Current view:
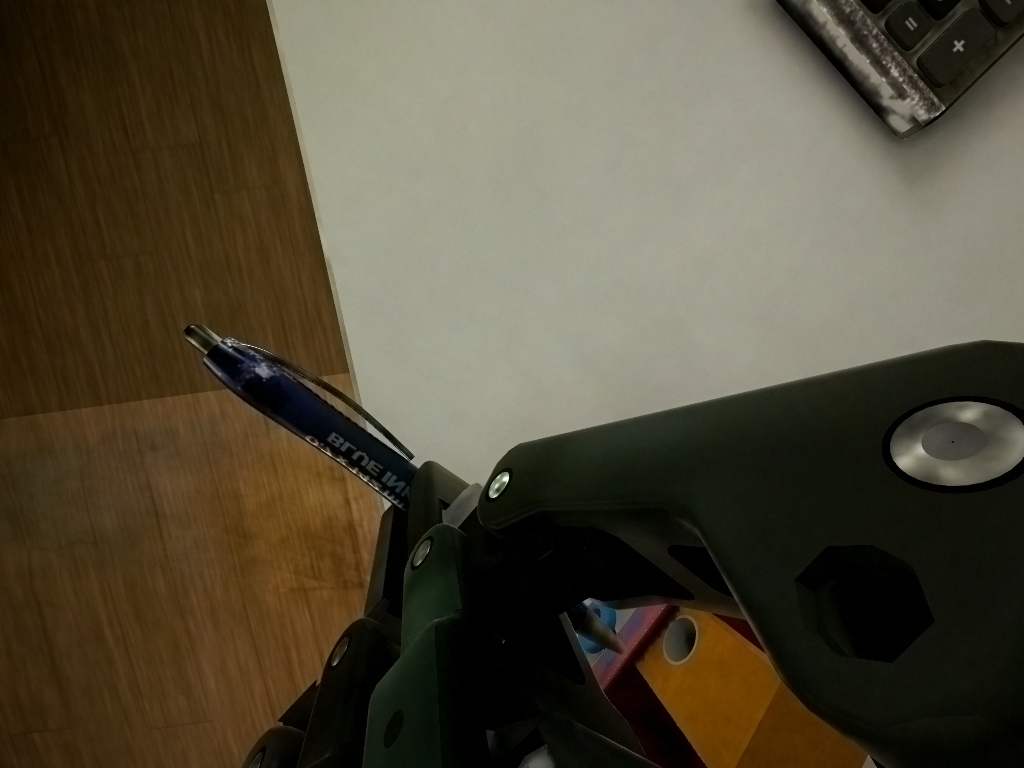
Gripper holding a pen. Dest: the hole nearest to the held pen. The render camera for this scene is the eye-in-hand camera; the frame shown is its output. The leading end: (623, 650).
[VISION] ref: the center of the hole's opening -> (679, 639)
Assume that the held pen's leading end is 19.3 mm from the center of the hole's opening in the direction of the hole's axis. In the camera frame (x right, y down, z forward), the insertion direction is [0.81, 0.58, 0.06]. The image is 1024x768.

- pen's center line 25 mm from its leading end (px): (561, 603)
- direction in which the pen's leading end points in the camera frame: [0.75, 0.64, 0.18]
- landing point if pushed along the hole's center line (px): (675, 685)
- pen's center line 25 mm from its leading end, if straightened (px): (554, 604)
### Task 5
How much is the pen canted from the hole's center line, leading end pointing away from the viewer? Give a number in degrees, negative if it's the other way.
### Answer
8
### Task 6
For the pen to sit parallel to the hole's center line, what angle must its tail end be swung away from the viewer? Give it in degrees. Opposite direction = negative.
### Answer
8
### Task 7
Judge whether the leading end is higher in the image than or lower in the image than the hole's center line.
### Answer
lower
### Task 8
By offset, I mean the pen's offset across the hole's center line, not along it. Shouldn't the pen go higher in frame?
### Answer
Yes
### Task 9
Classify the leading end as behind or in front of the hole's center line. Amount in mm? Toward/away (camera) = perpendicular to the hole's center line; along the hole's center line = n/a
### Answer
5.9 mm in front
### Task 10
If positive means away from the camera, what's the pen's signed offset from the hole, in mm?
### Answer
-5.9 mm
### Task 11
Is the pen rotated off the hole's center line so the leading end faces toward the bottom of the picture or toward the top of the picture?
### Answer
down
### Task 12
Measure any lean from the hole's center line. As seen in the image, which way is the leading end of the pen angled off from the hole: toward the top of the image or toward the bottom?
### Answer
bottom
